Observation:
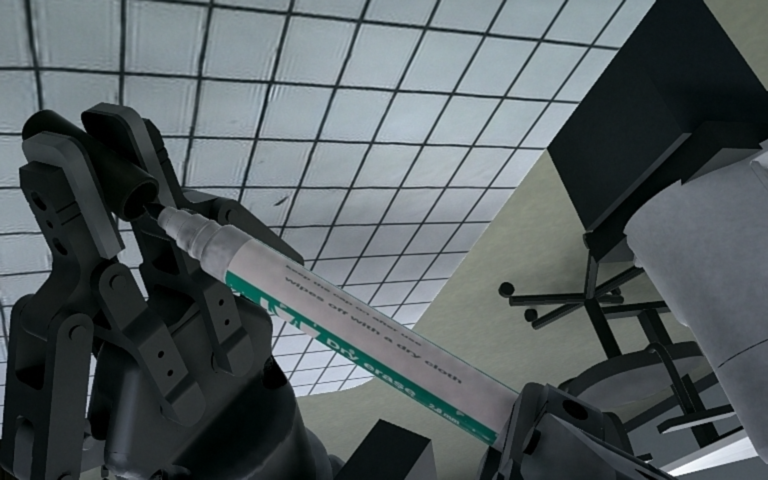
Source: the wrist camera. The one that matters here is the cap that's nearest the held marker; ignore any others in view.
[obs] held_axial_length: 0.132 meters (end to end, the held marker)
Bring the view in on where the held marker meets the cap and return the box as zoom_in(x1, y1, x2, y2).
zoom_in(90, 130, 230, 270)
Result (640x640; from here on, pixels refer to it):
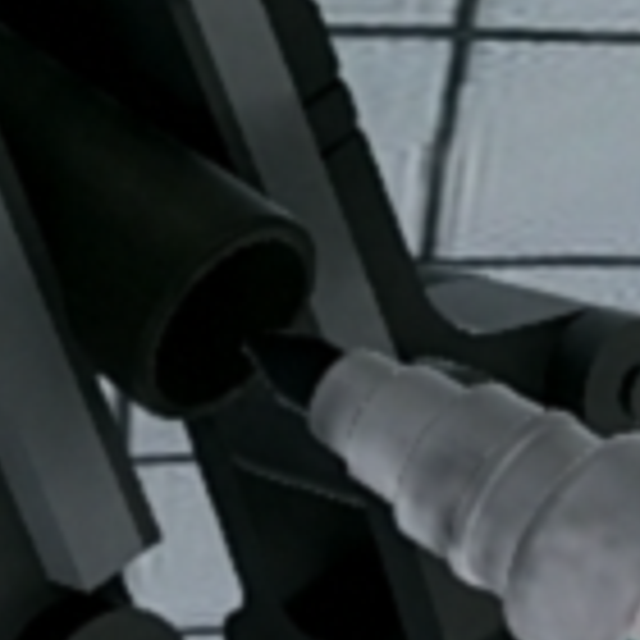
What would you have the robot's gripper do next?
Swing the held marker's back end 4° down in the image, pivoting on its leading end. Then push it straight in.
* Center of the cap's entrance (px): (231, 322)
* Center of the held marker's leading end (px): (250, 337)
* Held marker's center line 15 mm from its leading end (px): (427, 443)
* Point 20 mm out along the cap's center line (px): (459, 486)
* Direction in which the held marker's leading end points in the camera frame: [-0.85, -0.48, 0.22]
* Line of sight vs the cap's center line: 60°
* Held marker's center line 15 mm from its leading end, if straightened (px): (418, 459)
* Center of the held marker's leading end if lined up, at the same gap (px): (240, 329)
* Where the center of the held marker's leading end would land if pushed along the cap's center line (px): (241, 331)
